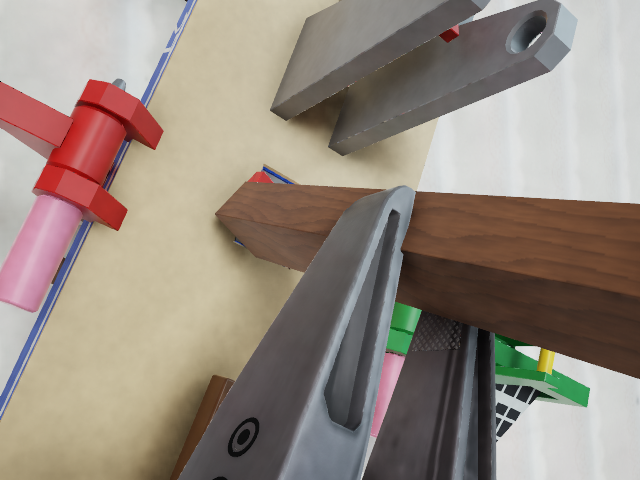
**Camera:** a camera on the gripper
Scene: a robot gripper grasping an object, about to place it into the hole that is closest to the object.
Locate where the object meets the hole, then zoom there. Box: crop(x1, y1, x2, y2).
crop(130, 120, 360, 350)
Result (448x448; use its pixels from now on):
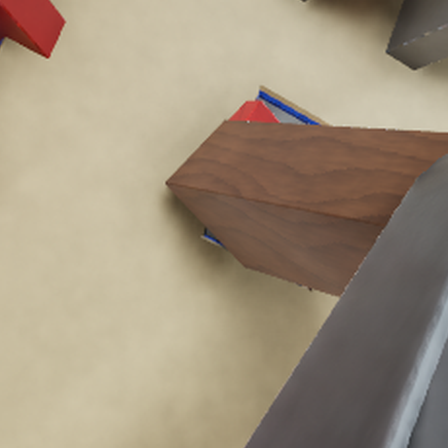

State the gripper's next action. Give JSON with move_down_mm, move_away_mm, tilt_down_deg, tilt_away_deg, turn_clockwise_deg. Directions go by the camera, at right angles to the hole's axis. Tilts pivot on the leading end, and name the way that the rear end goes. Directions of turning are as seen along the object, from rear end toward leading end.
{"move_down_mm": 3.3, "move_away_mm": 11.8, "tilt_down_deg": -10, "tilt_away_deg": 5, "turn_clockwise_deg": -19}

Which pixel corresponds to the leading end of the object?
(242, 181)

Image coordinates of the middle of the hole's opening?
(286, 188)

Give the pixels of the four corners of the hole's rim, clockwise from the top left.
(261, 86), (362, 144), (310, 289), (203, 236)

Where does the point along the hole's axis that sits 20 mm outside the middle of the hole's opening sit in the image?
(340, 175)

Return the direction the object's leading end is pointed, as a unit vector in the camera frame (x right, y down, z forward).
[-0.50, -0.10, 0.86]

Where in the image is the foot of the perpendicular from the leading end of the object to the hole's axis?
(302, 184)

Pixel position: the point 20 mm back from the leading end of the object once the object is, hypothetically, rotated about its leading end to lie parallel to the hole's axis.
(296, 166)

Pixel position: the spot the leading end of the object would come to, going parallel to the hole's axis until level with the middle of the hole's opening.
(228, 185)
